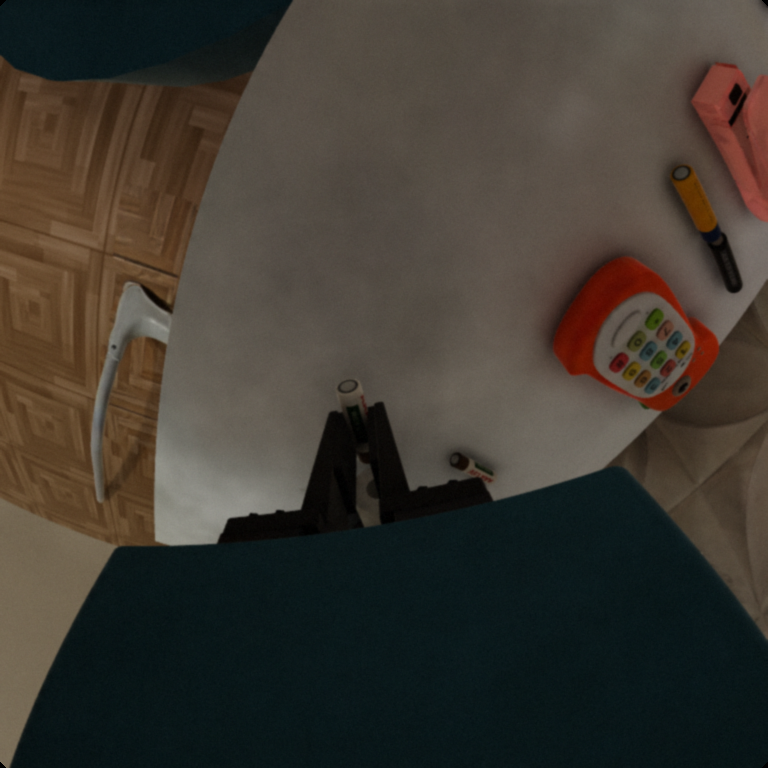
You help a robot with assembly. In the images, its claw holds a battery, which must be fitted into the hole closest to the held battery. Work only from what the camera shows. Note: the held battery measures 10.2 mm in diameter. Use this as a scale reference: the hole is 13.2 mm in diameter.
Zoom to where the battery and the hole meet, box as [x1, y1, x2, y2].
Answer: [310, 400, 440, 530]
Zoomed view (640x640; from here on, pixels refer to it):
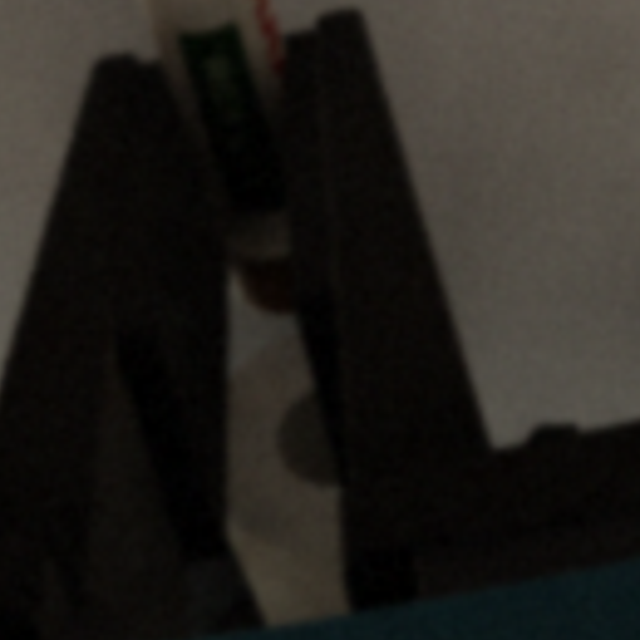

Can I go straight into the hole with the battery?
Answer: Yes. It's lined up and straight, so push it straight in.
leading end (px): (292, 284)
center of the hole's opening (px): (337, 433)
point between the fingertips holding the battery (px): (254, 151)
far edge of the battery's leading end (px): (282, 248)
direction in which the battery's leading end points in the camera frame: [0.16, 0.76, 0.63]
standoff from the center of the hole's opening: 26.4 mm
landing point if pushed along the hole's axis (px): (339, 433)
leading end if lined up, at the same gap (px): (291, 284)
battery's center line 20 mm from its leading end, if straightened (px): (250, 145)
